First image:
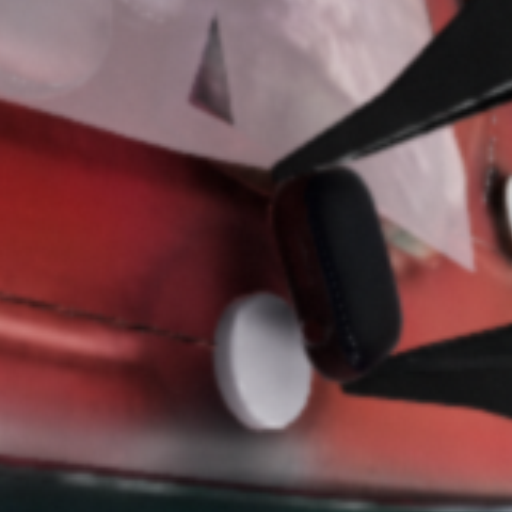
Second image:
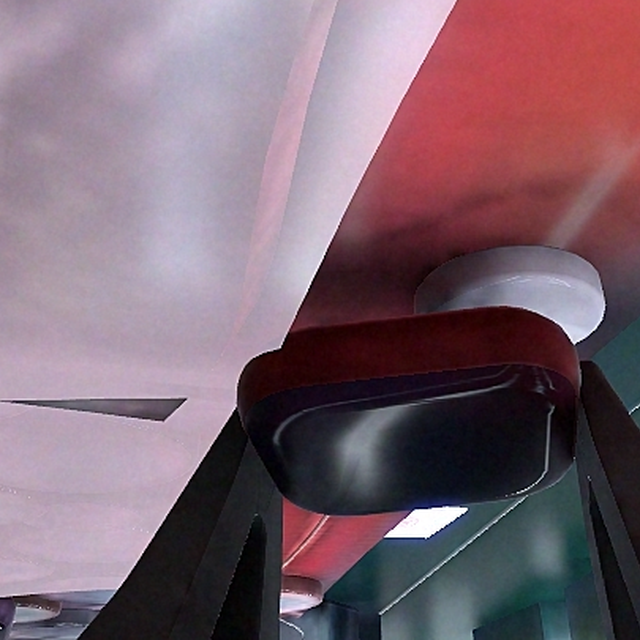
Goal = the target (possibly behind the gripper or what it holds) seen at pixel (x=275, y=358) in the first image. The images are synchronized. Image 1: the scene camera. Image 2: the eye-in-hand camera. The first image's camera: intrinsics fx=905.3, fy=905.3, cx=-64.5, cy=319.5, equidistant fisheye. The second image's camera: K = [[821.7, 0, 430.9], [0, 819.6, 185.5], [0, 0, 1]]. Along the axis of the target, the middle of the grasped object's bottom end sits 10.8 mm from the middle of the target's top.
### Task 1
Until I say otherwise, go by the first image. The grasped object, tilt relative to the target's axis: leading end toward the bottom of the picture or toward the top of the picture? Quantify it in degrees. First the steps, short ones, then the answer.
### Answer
Leading end at (316, 275)
10 mm back along its center line: (357, 266)
If it were straight, that would be at (354, 267)
The difference has a component of 0.5 px toward the top of the picture
At about 4.78 px/mm, that's 0.5 / 4.78 = 0.1 mm
Its rear end leans asin(0.1 / 10) = 1° that way, so its leading end points toward the bottom of the picture
Final answer: 1 deg down
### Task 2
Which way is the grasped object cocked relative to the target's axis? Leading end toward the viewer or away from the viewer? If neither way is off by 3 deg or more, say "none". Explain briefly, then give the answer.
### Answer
If it were straight, the grasped object would be seen about 58° from end-on
It's seen about 65° from end-on
Its rear end leans 65 - 58 = 7° away from the viewer, so its leading end points toward the viewer
Final answer: Toward
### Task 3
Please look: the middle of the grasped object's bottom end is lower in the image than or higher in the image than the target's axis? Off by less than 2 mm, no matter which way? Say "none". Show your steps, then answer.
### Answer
Leading end at (316, 275), target at (275, 358)
Gap along the axis ≈ 10.8 mm
Pushed straight on, it lands at (277, 285)
Its miss has a component of 72.1 px toward the top of the picture
Scale that way ≈ 4.54 px/mm
Offset = 72.1 / 4.54 = 15.9 mm
Final answer: Higher
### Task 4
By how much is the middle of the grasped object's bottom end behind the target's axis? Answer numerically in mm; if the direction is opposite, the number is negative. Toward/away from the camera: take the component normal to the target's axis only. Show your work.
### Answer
The first image: leading end at (316, 275), target at (275, 358)
The second image: leading end at (414, 379), target at (510, 325)
Let g be the gap along the axis, d the offset away from the first image's camera, and s the offset downward in the first image
s ≈ -15.9 mm
In the first image it looks 11.9 mm out along the axis: 0.81 g + 0.59 d + 0.03 s = 11.9
In the second image it looks 5.8 mm out along the axis: 0.9 g - 0.43 d + 0.08 s = 5.8
Solving: g = 10.8 mm, d = 6.2 mm
Final answer: +6.2
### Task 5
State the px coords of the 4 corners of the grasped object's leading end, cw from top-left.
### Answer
(254, 195), (322, 179), (366, 344), (306, 387)
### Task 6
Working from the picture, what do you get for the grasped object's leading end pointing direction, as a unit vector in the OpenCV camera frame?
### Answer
[-0.63, 0.18, 0.76]
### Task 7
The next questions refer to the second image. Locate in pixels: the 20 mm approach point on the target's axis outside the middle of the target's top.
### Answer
(528, 452)
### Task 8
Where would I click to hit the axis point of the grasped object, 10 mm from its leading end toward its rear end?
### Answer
(418, 446)
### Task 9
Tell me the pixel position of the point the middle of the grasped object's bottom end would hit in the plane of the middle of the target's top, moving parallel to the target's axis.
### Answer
(410, 311)
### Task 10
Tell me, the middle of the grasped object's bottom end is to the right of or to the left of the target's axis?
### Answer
Left
